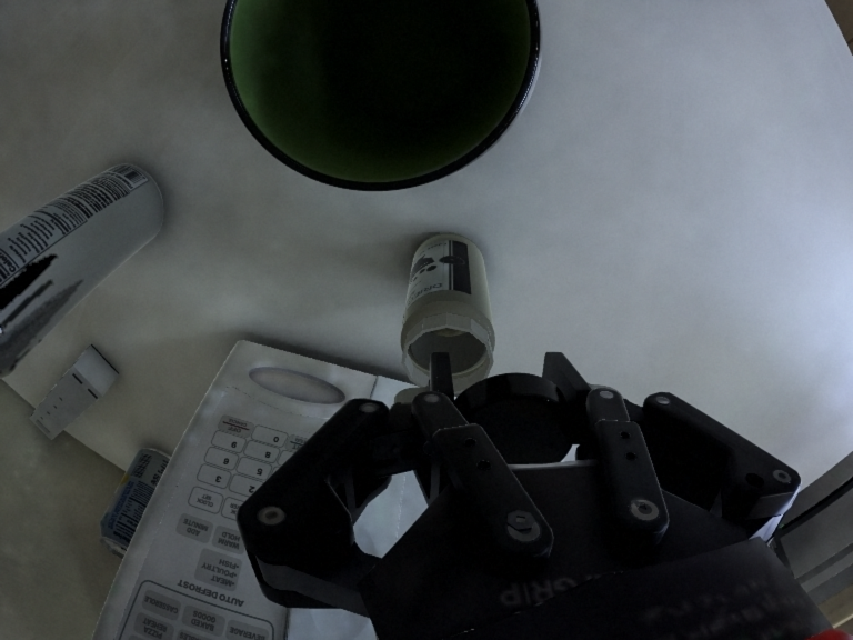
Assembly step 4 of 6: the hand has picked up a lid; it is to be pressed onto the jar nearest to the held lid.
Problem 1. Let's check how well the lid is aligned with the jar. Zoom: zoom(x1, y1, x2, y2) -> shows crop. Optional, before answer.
zoom(330, 240, 690, 600)
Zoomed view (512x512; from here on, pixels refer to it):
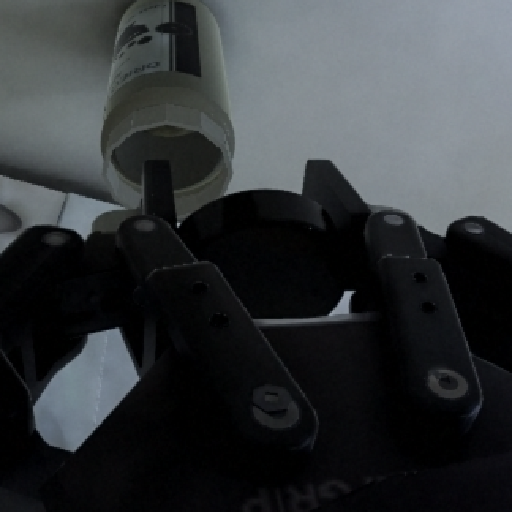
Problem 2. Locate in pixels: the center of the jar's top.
[167, 174]
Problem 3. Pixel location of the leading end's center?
[252, 259]
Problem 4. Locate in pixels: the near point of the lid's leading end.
[252, 188]
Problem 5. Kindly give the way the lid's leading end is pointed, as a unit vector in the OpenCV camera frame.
[-0.01, -0.50, 0.87]
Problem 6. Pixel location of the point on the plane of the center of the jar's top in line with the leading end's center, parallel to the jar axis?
[240, 168]
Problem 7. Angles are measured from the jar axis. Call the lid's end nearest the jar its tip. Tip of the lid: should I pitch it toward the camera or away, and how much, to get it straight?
Toward, 4°
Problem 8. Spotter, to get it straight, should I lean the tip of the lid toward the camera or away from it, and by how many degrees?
Toward the camera, 4°
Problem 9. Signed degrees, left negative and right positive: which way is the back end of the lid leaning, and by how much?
+4°
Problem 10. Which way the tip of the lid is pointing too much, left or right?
It points too much to the left.
